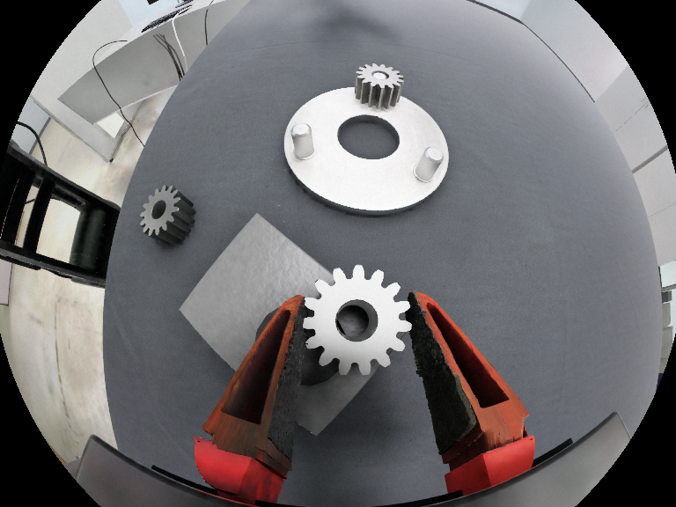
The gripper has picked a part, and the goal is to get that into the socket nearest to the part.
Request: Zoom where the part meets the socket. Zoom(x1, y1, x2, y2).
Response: zoom(210, 130, 520, 440)
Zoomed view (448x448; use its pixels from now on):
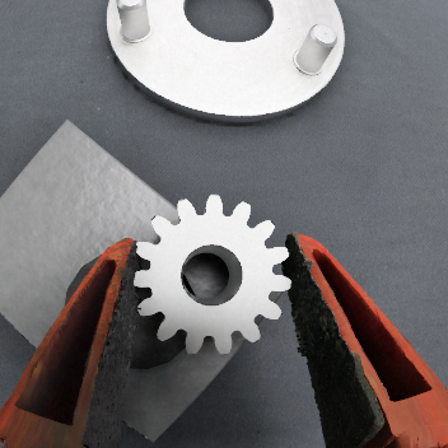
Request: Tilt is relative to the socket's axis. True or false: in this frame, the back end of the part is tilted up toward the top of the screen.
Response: True
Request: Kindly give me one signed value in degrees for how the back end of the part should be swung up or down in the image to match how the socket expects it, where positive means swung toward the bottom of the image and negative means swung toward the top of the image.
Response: +1.9°
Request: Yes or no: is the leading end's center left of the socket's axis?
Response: No
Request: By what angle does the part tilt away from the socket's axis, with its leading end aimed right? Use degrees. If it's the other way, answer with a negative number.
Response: 0.2
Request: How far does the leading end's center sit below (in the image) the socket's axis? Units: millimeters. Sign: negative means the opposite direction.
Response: -14.3
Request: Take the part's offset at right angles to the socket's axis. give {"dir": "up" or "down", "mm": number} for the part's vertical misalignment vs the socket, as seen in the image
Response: {"dir": "up", "mm": 14.3}
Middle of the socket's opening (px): (129, 317)
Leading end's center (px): (205, 275)
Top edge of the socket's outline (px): (130, 248)
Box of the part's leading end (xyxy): [141, 212, 269, 338]
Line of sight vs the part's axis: 3.5°
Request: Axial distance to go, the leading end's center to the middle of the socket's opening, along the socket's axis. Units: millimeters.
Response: Can't tell exactly when looking along the axis: probably 0 to 11 mm. A side view would help.
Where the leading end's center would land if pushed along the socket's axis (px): (205, 275)
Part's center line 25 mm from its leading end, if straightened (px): (212, 278)
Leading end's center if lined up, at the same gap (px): (128, 317)
